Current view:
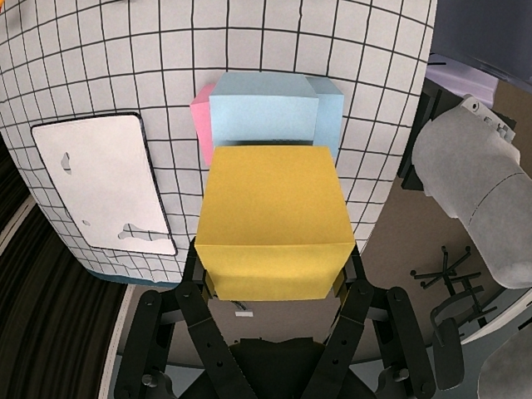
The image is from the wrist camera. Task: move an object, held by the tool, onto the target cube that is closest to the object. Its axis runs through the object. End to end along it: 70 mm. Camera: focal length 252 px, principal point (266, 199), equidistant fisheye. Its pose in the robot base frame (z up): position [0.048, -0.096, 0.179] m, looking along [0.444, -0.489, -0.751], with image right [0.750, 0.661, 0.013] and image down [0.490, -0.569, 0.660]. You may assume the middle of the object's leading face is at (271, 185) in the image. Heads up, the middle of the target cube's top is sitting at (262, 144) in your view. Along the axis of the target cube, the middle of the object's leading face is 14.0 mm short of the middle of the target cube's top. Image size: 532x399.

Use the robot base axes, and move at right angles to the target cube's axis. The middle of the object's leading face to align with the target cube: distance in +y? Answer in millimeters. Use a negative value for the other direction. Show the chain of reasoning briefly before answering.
Move right ≈ -5.0 mm, along [0.73, 0.68, 0.00]
Move away from the camera ≈ -25.3 mm, along [0.68, -0.73, 0.00]
y: -5.0 × 0.68 + -25.3 × -0.73 = 15.1 mm
Final answer: 15.1

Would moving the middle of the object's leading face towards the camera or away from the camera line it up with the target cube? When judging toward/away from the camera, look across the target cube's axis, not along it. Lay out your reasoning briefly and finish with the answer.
Leading end at (271, 185), target cube at (262, 144)
Gap along the axis ≈ 14.0 mm
Pushed straight on, it lands at (270, 174)
Its miss has a component of 29.8 px away from the camera
Scale that way ≈ 1.18 px/mm
Offset = 29.8 / 1.18 = 25.3 mm
Final answer: Towards

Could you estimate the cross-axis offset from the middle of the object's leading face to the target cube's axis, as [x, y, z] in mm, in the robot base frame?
[-20.9, 15.1, 0.0]

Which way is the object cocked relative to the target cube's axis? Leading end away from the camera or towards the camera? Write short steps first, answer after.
If it were straight, the object would be seen about 38° from end-on
It's seen about 45° from end-on
Its tail end leans 45 - 38 = 7° away from the camera, so its leading end points towards the camera
Final answer: Towards

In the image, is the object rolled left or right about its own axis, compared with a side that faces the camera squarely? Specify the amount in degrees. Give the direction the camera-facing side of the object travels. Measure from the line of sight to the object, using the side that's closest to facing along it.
Right, 2°

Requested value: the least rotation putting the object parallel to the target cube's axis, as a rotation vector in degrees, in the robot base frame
[-5, -4, 0]

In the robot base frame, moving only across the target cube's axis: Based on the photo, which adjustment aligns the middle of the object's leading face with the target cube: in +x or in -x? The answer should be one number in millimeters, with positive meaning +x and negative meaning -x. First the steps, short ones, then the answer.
Move right ≈ -5.0 mm, along [0.73, 0.68, 0.00]
Move away from the camera ≈ -25.3 mm, along [0.68, -0.73, 0.00]
x: -5.0 × 0.73 + -25.3 × 0.68 = -20.9 mm
Final answer: -20.9

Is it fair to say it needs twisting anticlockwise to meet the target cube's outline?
No

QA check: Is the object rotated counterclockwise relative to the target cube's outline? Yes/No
Yes

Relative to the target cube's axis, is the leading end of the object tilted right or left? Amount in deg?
0°

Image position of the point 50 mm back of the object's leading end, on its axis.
(273, 247)

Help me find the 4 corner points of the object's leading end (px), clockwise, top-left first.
(214, 146), (328, 145), (313, 216), (227, 216)

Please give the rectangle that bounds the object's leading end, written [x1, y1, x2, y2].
[214, 145, 328, 216]

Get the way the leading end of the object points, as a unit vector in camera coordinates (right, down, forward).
[-0.01, -0.75, 0.67]

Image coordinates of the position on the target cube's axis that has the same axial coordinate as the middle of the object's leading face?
(262, 155)
